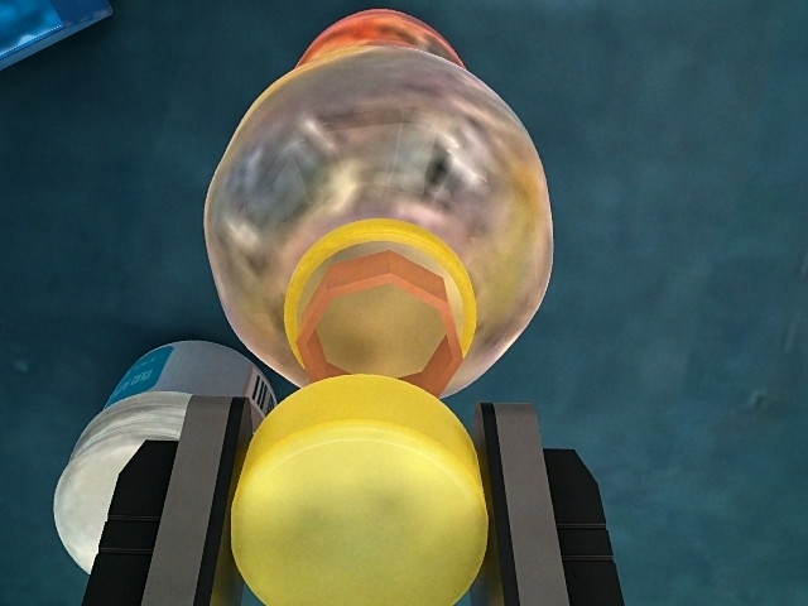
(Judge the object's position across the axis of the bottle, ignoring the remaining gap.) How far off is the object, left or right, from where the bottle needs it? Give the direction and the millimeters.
2.1 mm left
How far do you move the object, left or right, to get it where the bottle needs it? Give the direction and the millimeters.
2.1 mm right
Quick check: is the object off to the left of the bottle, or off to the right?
It's off to the left.
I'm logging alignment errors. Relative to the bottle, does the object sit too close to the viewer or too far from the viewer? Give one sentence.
It sits too far from the viewer.
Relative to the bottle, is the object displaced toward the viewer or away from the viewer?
Away from the viewer
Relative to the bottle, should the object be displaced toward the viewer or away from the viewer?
Toward the viewer
